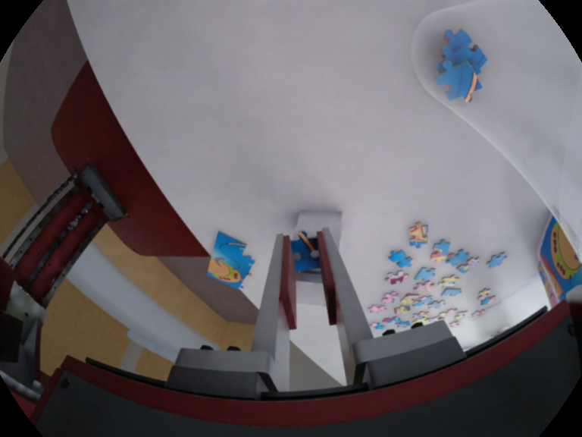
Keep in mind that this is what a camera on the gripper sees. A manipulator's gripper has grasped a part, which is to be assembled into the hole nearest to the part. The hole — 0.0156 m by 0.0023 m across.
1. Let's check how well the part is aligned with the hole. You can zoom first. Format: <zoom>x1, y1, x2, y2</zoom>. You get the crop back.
<zoom>260, 200, 360, 300</zoom>
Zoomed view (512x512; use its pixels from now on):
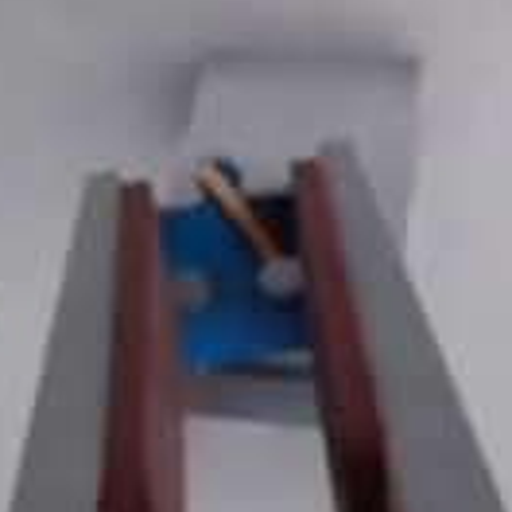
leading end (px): [245, 354]
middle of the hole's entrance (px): [268, 370]
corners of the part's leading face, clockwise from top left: [176, 358], [313, 340], [315, 349], [176, 367]
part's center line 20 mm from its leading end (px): [222, 198]
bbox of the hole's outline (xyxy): [197, 355, 340, 385]
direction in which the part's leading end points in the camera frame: [0.15, 0.88, 0.46]
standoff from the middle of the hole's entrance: 3.8 mm
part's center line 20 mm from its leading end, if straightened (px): [228, 231]
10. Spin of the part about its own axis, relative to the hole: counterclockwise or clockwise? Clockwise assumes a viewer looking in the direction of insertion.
counterclockwise
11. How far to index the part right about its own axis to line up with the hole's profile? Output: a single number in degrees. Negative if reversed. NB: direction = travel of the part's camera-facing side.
-15
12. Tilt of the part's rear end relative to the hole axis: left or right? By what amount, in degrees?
left, 1°
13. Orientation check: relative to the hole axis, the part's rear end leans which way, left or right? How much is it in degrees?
left, 1°
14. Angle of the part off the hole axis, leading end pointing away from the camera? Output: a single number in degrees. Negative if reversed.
-14
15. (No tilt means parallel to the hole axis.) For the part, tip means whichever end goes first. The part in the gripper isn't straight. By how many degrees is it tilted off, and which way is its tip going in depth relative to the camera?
14°, tip toward the camera
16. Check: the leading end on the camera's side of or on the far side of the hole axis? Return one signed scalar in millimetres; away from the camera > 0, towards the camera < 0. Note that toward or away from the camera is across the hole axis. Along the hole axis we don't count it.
-0.1
